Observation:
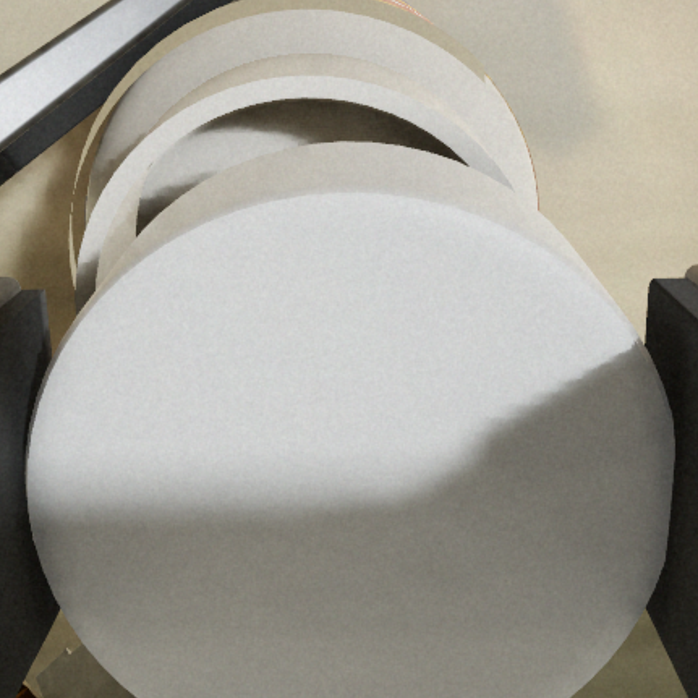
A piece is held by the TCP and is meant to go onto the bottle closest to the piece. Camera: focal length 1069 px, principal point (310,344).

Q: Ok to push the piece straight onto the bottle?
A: No. Move the piece 4 mm left and 8 mm to the near side. Then push it straight on.

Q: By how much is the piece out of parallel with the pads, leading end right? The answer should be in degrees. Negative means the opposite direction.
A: -1
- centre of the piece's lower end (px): (348,413)
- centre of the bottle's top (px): (308,315)
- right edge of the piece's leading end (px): (621,417)
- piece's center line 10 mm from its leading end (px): (348,459)
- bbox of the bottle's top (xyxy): [74, 74, 546, 518]
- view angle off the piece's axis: 24 degrees
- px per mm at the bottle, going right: 10.1

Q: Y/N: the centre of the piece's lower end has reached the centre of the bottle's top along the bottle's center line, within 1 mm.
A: no
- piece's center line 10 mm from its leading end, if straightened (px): (350,462)
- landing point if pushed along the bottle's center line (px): (347,389)
